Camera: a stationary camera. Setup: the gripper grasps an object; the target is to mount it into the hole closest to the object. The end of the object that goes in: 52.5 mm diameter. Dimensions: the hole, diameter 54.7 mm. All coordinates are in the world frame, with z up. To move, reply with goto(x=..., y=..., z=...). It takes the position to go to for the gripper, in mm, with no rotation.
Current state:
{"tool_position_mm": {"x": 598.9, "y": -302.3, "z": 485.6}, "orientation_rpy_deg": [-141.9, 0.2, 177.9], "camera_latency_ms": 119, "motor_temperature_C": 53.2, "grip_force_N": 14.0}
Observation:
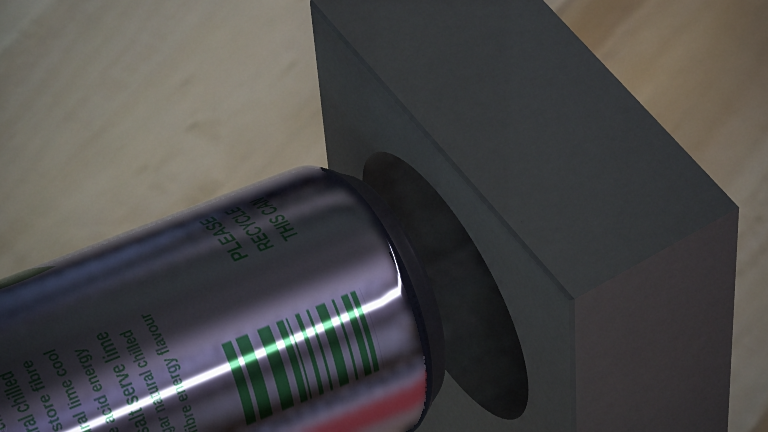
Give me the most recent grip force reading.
14.0 N
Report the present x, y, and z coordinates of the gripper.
{"x": 598.9, "y": -302.3, "z": 485.6}
